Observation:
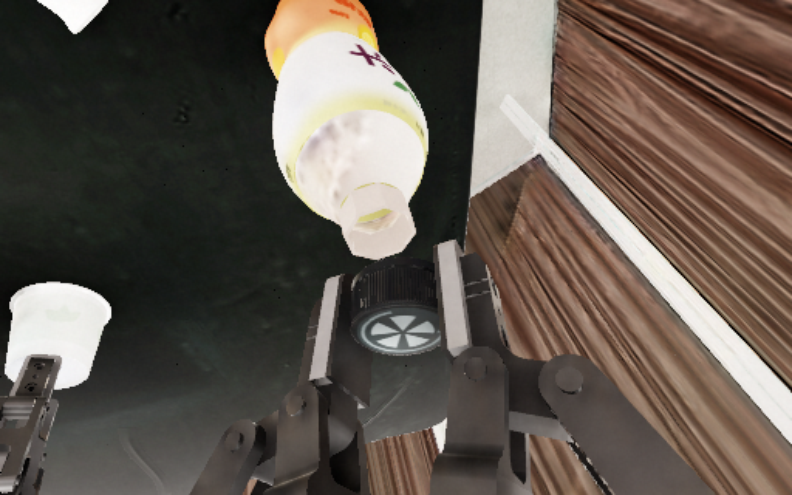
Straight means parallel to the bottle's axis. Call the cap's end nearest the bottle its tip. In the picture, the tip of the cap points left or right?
right

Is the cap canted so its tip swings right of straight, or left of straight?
Right

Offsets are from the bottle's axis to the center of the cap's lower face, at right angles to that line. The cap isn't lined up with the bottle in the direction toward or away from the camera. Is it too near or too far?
Too far

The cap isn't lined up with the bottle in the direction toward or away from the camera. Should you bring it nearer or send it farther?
Nearer

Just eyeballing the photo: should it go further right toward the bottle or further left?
It should go further left.

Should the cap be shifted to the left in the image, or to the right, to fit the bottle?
It should be shifted to the left.
